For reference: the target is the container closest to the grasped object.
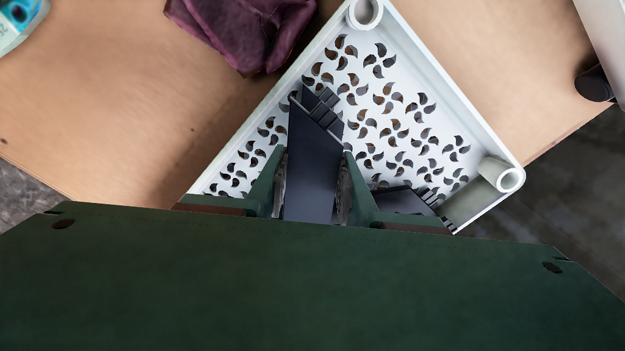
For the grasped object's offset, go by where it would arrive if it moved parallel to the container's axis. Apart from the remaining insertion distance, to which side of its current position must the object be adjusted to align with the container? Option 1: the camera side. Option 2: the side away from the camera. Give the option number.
1
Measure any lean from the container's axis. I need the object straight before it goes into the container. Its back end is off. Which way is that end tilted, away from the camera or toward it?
Away from the camera.
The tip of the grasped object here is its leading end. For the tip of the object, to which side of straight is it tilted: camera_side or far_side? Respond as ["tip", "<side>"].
["tip", "camera_side"]
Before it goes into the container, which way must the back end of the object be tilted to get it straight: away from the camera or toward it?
The back end must be tilted 4.7° toward the camera.
